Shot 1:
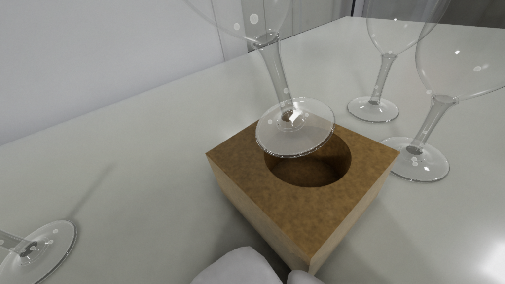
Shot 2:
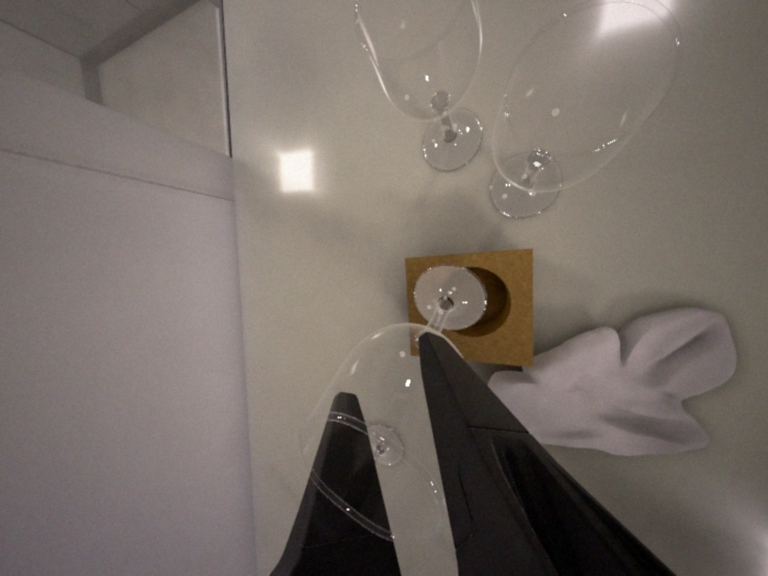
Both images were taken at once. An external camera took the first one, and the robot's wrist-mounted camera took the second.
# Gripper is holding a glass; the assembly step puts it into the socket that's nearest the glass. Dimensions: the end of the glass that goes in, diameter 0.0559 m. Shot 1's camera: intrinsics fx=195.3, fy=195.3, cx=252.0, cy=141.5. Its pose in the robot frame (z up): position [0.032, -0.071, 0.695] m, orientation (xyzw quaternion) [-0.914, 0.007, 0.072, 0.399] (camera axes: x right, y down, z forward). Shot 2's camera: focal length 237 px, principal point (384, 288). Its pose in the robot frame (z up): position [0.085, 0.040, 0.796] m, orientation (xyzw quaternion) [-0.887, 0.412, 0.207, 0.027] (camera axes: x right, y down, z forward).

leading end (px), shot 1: (293, 126)
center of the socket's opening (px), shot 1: (305, 151)
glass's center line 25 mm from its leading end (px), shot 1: (284, 99)
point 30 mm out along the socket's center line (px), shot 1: (307, 116)
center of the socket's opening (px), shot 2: (471, 302)
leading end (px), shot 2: (448, 297)
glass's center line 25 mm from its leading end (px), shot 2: (442, 311)
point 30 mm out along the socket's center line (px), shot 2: (468, 310)
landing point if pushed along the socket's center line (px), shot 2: (450, 295)
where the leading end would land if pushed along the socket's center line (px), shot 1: (293, 137)

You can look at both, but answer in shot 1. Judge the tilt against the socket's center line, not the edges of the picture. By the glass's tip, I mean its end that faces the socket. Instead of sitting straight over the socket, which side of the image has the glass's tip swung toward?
Right

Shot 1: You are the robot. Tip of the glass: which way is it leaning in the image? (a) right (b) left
a

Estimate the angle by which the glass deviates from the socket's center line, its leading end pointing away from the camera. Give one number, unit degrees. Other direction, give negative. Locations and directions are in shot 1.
9

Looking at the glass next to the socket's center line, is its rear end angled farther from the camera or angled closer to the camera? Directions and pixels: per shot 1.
closer

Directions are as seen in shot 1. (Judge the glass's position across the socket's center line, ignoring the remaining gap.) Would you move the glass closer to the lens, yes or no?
Yes

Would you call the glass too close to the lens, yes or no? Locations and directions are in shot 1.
No

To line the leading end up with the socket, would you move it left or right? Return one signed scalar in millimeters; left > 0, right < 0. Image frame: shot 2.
-16

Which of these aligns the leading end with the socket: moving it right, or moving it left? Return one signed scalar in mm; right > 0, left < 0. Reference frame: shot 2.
16
